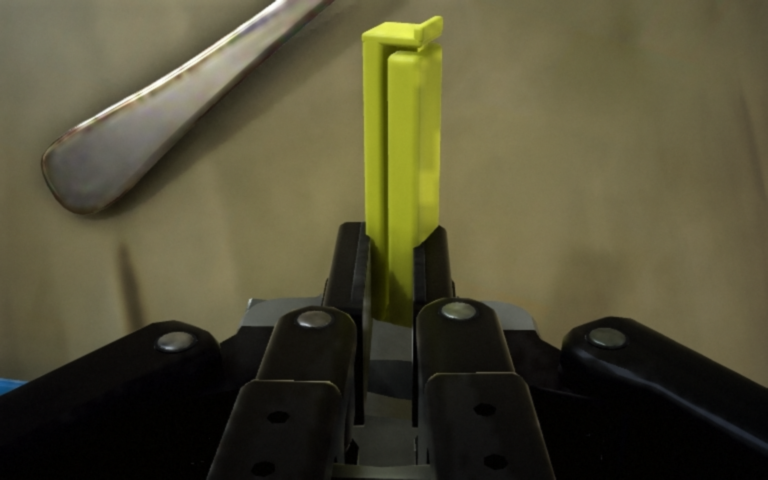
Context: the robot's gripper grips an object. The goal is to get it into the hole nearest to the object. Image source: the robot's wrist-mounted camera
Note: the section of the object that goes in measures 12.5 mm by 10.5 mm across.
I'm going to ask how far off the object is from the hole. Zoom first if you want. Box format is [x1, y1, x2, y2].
[190, 20, 650, 480]
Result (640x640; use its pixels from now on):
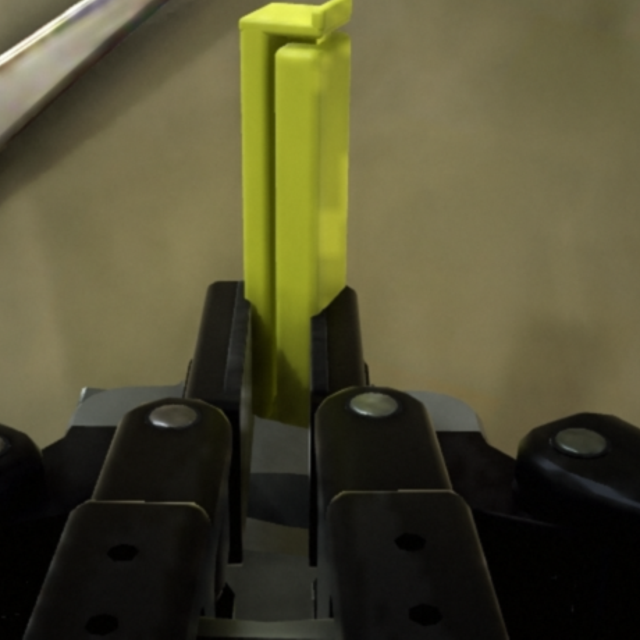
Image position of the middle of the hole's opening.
(283, 498)
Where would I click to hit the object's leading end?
(294, 411)
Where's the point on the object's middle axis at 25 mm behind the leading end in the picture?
(294, 242)
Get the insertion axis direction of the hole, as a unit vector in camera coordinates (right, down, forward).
[-0.12, 0.90, 0.42]
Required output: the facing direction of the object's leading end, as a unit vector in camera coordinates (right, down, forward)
[0.01, 0.91, 0.42]
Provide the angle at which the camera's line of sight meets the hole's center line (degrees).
56
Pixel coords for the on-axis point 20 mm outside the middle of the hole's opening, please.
(301, 374)
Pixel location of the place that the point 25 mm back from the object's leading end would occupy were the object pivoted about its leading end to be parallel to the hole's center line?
(319, 243)
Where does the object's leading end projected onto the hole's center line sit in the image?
(296, 414)
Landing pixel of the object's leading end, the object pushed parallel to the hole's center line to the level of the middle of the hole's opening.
(281, 494)
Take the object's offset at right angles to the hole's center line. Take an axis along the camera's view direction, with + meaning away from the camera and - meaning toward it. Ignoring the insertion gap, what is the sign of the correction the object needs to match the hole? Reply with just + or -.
-
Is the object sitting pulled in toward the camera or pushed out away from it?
Pushed out away from the camera, 0.8 mm.
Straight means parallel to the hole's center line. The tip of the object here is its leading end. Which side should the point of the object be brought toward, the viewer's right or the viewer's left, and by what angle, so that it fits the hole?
The viewer's left, 7°
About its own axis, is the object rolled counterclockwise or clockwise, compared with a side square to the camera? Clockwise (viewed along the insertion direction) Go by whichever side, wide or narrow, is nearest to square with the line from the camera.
clockwise
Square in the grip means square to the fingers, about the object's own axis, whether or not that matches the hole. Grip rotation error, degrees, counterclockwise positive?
-20°
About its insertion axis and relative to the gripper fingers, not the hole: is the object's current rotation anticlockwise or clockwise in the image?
clockwise
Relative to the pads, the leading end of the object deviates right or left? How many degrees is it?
0°
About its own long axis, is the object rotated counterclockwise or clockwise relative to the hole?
clockwise
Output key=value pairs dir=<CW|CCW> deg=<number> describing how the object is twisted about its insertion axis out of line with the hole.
dir=CW deg=21
